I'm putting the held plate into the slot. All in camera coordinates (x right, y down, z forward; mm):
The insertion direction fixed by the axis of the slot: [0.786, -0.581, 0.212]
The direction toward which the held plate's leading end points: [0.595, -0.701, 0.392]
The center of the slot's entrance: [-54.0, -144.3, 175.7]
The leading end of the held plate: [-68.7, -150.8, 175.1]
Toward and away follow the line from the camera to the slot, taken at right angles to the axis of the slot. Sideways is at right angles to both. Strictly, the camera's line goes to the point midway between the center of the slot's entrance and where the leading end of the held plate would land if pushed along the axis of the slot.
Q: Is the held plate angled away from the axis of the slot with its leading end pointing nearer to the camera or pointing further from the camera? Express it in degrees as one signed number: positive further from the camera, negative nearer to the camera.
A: 17

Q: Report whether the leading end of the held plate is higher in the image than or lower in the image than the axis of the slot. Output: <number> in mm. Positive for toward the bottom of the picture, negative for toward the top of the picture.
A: -9.4

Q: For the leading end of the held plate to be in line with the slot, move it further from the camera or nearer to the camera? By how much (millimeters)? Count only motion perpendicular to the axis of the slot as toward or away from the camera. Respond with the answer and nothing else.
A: nearer, 10.4 mm
